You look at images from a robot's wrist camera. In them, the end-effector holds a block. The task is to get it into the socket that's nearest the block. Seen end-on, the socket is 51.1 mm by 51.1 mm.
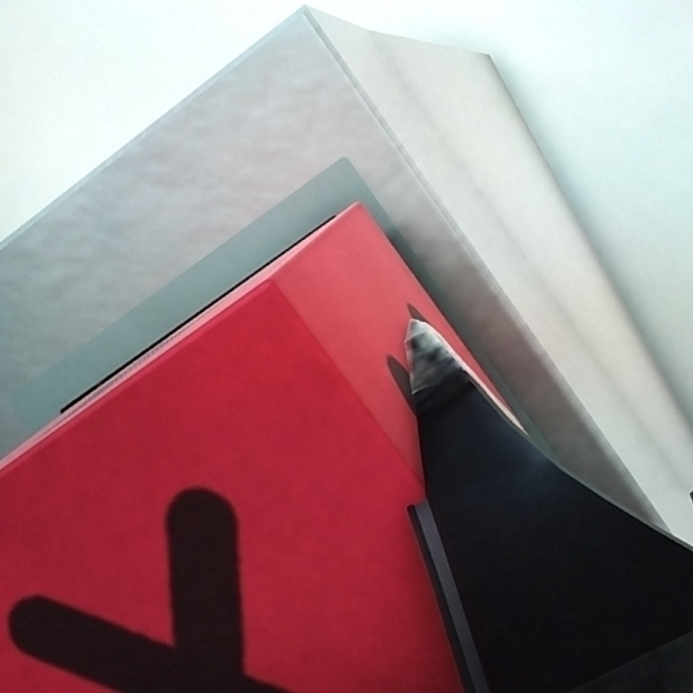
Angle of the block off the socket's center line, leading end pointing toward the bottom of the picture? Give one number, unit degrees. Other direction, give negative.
-0.8
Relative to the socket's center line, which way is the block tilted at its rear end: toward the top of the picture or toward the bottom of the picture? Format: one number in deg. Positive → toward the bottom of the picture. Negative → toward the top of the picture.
0.8
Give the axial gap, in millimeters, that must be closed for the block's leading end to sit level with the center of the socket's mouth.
5 mm
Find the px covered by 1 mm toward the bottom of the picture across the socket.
6.8
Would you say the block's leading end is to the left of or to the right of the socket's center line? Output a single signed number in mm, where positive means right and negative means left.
5
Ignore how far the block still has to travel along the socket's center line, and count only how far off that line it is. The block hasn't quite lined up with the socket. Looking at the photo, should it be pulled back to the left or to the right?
It should be pulled back to the left.
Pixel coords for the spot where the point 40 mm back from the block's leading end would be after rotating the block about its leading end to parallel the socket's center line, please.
(219, 619)
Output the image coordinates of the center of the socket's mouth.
(296, 465)
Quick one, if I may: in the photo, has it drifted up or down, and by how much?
Up, 3 mm
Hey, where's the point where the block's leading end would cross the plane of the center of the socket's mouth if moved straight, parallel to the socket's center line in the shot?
(328, 445)
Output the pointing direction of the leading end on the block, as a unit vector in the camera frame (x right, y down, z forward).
[0.12, -0.18, 0.98]
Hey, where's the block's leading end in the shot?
(320, 459)
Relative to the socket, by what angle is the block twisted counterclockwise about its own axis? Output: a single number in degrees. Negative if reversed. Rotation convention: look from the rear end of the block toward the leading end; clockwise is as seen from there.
0.4
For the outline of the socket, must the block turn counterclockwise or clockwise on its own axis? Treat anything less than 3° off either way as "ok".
ok
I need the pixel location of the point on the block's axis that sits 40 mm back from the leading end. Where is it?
(242, 626)
